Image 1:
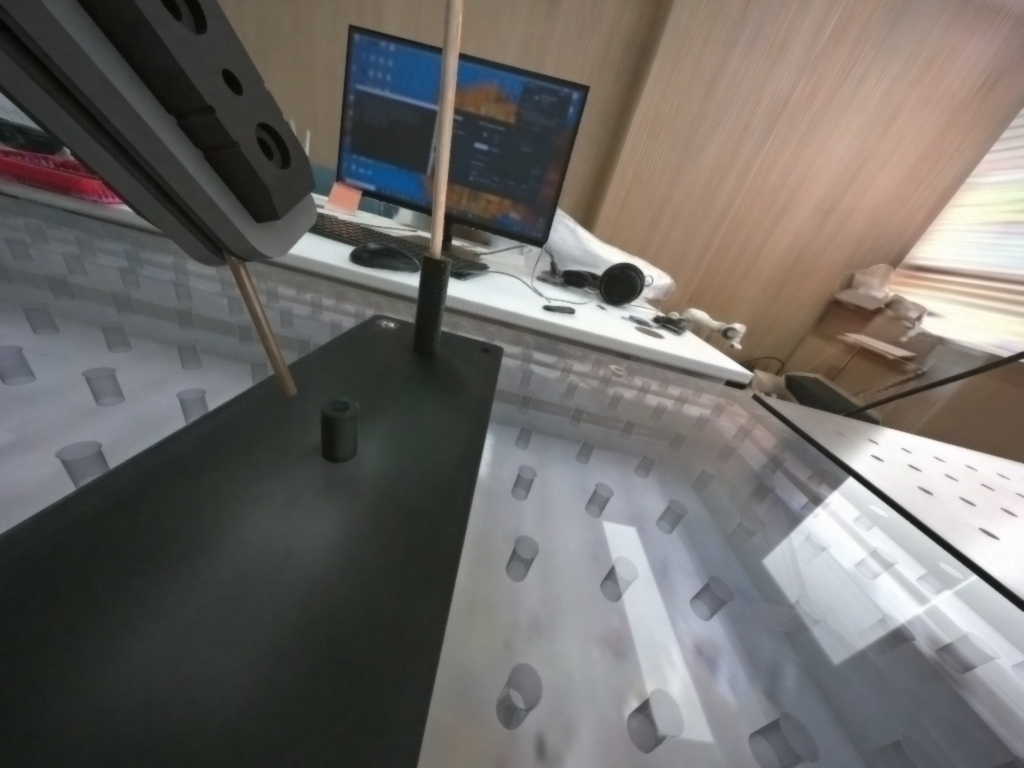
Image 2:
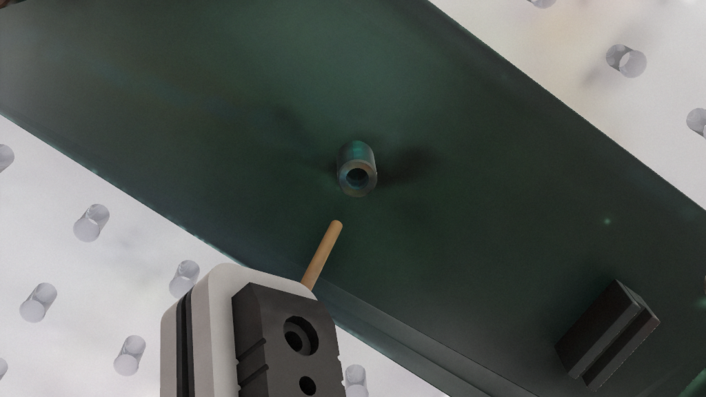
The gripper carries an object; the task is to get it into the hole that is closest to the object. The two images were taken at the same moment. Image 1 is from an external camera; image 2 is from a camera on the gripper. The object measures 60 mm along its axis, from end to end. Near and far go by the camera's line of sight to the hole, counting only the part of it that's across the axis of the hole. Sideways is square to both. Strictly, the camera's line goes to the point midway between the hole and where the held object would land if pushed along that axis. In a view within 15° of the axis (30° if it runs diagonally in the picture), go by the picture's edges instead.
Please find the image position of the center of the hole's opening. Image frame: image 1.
(340, 406)
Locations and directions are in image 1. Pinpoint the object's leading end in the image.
(291, 394)
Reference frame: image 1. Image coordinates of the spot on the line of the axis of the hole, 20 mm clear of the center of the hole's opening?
(339, 325)
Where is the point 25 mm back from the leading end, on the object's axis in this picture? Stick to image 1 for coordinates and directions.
(242, 276)
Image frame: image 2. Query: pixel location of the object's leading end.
(336, 224)
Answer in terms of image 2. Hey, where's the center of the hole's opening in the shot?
(357, 179)
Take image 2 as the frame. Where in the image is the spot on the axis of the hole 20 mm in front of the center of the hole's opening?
(360, 215)
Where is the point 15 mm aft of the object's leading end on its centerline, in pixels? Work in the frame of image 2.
(313, 270)
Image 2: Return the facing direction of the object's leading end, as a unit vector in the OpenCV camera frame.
[0.27, -0.54, 0.79]
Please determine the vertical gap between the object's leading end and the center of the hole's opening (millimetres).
1.6 mm
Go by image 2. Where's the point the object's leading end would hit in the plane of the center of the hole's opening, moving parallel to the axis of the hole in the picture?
(336, 221)
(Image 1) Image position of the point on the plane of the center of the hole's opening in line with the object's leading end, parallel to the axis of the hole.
(291, 400)
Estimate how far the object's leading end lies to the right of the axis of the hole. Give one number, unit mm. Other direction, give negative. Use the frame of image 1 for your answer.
-9.3
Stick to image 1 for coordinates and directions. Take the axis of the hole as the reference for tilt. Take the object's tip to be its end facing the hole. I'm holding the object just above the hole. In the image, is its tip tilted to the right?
Yes
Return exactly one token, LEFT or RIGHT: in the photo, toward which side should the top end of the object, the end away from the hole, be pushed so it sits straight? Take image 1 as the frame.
RIGHT
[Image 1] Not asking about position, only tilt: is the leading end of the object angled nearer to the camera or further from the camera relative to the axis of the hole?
nearer
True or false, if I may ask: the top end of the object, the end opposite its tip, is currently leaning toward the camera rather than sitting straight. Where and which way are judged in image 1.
False
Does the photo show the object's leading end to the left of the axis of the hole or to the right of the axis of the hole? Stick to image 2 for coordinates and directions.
left
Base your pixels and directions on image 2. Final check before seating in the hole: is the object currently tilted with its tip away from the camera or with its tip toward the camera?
It is tilted with its tip 14° toward the camera.
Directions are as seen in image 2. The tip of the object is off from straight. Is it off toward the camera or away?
toward
